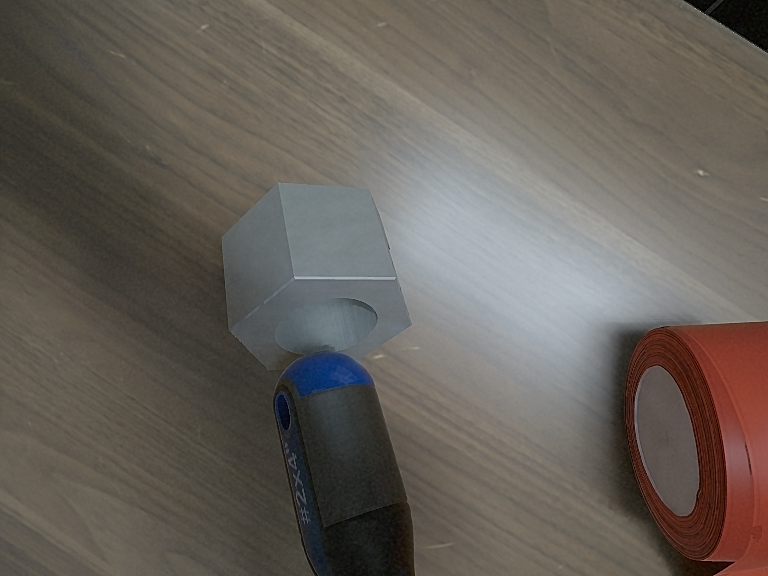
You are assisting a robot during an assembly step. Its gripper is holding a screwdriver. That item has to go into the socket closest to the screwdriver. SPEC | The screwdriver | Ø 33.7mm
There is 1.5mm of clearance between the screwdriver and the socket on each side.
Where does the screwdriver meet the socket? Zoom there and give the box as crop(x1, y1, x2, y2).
crop(120, 156, 540, 576)
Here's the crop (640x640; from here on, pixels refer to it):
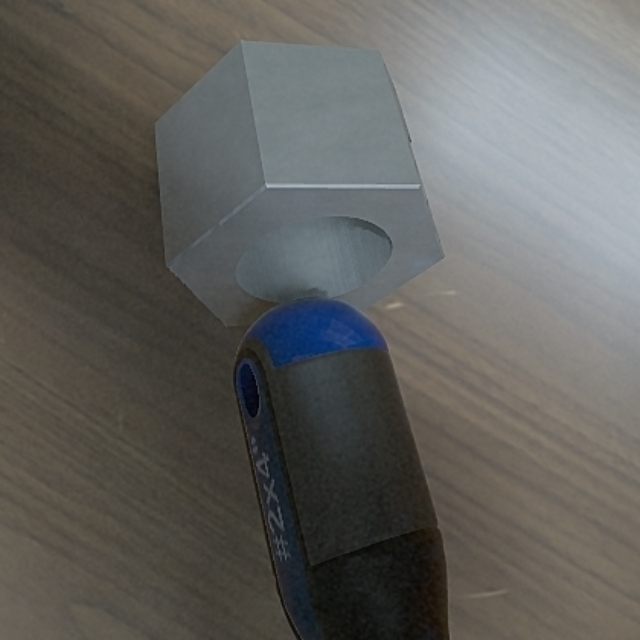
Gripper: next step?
Tilt the screwdriver's back end 3 degrees to the left and 10 degrees toward the viewer, pivoting on its leading end. Move the screwdriver 5.9 mm to the right and 1.6 mm away from the viewer. Then guide it straight in.
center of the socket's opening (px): x=315, y=262
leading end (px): x=296, y=305
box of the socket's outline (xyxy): [234, 216, 391, 303]
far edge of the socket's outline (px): x=321, y=300
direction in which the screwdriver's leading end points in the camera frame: [-0.28, -0.88, 0.39]
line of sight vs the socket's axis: 59 degrees
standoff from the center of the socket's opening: 10.8 mm
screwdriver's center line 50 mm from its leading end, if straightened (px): x=338, y=538
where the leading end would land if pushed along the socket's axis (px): x=289, y=264
